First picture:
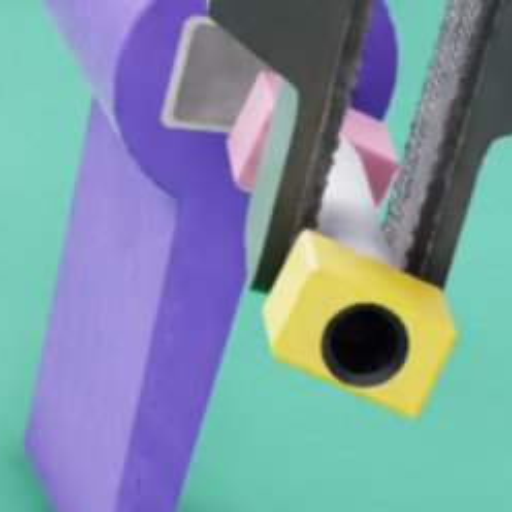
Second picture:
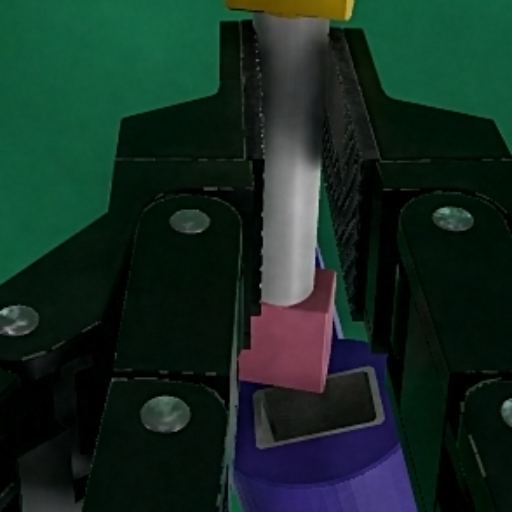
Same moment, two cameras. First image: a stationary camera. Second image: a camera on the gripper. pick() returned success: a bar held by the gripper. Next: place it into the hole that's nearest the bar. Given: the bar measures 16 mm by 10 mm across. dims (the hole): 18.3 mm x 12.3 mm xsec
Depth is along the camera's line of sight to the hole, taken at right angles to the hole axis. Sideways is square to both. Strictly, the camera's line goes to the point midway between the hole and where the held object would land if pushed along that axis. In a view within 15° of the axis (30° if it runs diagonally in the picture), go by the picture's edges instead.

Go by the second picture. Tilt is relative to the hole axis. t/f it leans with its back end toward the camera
true

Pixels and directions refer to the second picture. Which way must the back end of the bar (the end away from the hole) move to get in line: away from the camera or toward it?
Away from the camera

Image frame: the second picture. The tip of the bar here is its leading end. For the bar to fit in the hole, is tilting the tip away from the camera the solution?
No

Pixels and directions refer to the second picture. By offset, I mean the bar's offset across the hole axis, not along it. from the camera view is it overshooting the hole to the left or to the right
to the left

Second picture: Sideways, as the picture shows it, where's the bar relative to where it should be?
Too far left

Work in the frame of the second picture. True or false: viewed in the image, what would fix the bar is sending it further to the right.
True

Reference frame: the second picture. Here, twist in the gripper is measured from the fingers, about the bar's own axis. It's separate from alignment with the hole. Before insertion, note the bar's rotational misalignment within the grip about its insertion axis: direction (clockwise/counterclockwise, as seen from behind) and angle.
Clockwise, 12°

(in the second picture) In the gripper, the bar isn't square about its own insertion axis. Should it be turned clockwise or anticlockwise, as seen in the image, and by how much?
anticlockwise, 12°

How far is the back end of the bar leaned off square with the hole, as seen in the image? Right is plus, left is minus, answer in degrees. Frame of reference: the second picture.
14°

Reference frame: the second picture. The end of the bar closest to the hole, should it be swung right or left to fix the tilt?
It should be swung right.

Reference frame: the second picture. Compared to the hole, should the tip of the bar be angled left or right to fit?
Right.

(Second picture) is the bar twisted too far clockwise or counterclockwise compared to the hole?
clockwise

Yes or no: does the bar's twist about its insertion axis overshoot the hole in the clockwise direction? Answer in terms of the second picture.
Yes

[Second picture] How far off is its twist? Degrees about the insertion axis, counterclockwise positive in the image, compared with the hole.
-14

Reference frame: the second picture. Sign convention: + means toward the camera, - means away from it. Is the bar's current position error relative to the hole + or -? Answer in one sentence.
The error is -.

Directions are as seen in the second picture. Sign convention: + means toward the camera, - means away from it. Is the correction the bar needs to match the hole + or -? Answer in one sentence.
The correction is +.

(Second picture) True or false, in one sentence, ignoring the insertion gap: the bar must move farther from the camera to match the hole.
False, it must not move farther from the camera.
